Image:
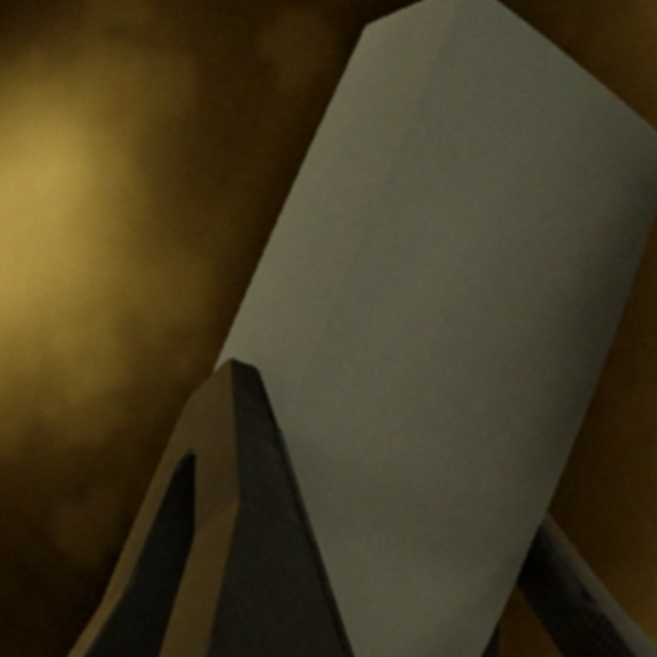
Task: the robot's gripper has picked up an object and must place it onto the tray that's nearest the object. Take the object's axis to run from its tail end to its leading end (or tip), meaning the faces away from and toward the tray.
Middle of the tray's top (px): (357, 365)
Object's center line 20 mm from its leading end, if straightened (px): (422, 352)

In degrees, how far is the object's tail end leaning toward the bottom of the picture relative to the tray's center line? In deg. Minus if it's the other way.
0
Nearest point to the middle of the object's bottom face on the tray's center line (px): (369, 369)
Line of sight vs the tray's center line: 25°
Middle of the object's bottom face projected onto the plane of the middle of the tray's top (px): (356, 338)
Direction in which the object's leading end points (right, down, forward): [-0.49, -0.08, 0.87]

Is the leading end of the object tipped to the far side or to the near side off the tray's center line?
Near side

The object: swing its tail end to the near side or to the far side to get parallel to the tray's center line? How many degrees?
6° to the near side
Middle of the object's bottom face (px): (369, 340)

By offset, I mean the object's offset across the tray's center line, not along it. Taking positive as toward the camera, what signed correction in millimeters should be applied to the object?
-2 mm

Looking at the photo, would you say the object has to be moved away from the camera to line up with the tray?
Yes

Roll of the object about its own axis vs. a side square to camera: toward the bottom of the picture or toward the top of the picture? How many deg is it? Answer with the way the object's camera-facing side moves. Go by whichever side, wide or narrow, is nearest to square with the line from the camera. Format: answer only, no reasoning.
11° up
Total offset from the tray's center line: 5 mm
